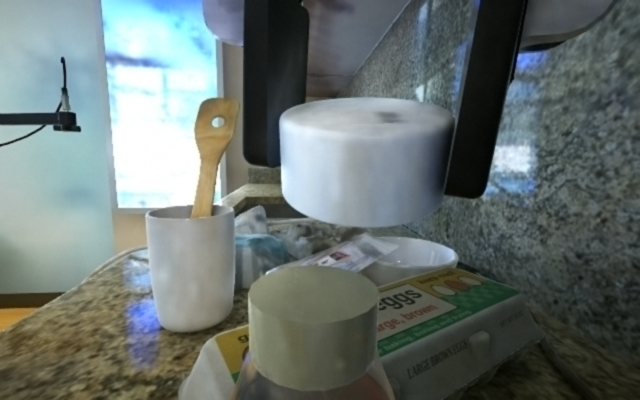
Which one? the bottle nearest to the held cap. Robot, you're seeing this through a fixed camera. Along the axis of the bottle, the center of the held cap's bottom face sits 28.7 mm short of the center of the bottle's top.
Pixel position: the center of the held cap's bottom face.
[361, 185]

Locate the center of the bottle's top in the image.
[313, 288]

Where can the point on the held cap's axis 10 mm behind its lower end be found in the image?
[362, 148]

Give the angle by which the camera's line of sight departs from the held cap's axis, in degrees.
65°

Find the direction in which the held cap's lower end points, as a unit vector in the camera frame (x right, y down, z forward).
[0.03, 0.88, 0.47]

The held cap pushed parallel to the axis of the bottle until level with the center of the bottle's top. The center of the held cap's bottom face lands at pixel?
[357, 289]

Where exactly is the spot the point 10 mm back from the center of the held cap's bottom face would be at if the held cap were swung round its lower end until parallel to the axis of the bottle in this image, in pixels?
[362, 146]

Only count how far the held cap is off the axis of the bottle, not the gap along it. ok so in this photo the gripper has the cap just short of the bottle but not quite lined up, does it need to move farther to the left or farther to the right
farther to the left

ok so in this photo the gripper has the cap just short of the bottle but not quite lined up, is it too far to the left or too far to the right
too far to the right

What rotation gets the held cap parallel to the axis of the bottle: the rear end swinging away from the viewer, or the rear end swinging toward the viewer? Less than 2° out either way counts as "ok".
away

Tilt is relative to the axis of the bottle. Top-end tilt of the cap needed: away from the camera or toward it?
The top end needs tilting 20° away from the camera.

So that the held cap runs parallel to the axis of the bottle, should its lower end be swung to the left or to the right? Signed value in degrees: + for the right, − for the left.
-1
